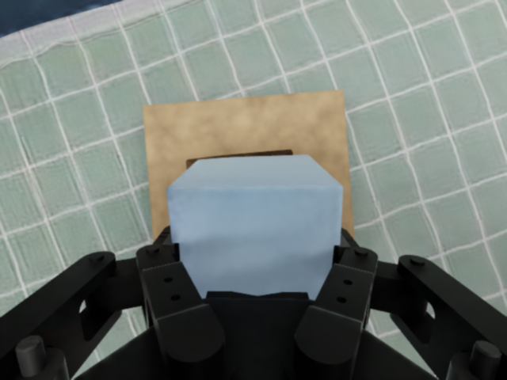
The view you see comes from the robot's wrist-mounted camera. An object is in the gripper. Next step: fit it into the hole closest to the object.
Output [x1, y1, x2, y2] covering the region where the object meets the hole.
[150, 90, 370, 310]
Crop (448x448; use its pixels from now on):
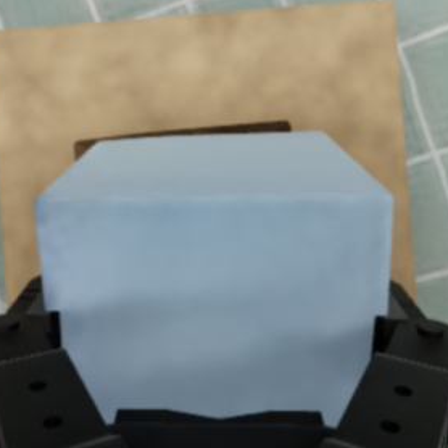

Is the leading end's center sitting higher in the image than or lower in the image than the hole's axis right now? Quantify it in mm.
0.4 mm lower

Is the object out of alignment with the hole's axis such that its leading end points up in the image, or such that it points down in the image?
Up

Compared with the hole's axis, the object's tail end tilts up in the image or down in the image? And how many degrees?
15 degrees down

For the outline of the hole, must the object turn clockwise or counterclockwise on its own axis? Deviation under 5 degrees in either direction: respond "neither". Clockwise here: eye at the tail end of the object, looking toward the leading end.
neither

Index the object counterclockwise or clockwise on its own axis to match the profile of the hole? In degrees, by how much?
3 degrees counterclockwise
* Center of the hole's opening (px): [191, 241]
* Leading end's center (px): [213, 245]
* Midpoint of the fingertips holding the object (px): [215, 292]
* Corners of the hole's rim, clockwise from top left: [73, 137], [290, 120], [308, 344], [91, 361]
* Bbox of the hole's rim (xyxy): [73, 120, 308, 361]
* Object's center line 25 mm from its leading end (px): [213, 276]
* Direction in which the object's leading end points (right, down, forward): [0.00, -0.27, 0.96]
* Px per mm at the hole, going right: 2.9
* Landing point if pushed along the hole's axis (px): [213, 242]
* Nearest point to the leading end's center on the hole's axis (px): [189, 244]
